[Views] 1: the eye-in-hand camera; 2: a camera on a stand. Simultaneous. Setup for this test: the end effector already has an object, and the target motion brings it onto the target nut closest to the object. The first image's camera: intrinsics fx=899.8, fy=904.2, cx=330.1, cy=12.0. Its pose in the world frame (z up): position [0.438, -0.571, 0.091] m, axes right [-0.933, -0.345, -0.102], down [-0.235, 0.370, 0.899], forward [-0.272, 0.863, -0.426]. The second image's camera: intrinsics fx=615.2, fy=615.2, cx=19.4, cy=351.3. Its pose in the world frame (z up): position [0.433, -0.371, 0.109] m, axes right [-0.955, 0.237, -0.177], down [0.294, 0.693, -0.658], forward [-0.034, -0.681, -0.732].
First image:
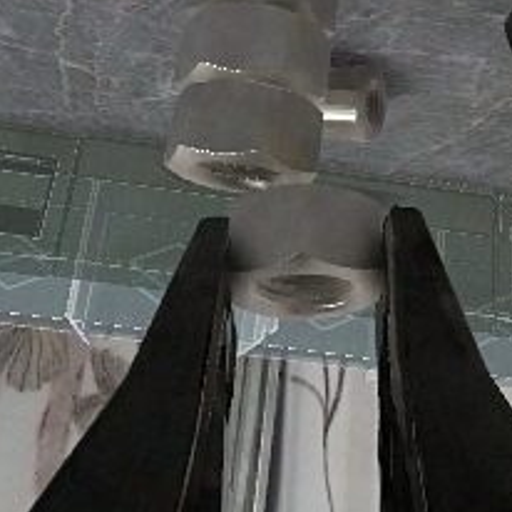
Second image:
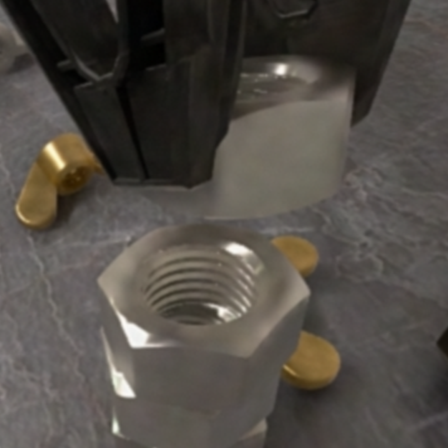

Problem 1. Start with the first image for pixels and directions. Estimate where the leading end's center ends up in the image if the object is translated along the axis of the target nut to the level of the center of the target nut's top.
(308, 177)

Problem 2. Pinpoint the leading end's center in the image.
(304, 214)

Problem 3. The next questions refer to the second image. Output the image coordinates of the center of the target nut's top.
(199, 276)

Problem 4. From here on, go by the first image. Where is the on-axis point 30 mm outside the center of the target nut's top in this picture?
(210, 369)

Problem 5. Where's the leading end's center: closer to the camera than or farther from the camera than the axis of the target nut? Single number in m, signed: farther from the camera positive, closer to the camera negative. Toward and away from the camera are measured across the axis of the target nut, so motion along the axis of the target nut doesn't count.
-0.0056

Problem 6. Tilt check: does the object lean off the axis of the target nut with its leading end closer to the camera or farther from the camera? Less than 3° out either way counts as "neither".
farther

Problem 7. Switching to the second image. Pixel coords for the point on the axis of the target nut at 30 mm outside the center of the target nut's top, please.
(210, 37)

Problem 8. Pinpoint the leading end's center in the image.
(241, 183)

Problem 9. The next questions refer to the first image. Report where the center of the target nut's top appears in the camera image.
(238, 177)

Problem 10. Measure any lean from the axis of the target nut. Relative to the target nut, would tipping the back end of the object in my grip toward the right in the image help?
No

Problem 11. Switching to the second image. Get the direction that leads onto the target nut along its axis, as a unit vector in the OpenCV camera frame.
[0.18, 0.66, 0.73]

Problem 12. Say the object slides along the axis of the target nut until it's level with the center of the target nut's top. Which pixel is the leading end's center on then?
(237, 220)

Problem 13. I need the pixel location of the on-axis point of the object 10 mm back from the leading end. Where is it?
(242, 104)

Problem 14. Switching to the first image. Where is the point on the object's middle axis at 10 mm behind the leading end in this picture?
(304, 276)

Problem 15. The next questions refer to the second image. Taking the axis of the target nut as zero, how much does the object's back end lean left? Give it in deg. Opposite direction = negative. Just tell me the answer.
4

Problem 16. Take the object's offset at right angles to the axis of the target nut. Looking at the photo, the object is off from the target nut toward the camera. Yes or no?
No

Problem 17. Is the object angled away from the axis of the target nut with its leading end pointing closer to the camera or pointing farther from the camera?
closer

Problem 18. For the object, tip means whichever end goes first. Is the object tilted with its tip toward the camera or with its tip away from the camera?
It's tilted 13° with its tip toward the camera.

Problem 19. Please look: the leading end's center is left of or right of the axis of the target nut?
right

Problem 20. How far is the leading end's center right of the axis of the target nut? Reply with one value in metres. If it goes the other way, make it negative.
0.0044
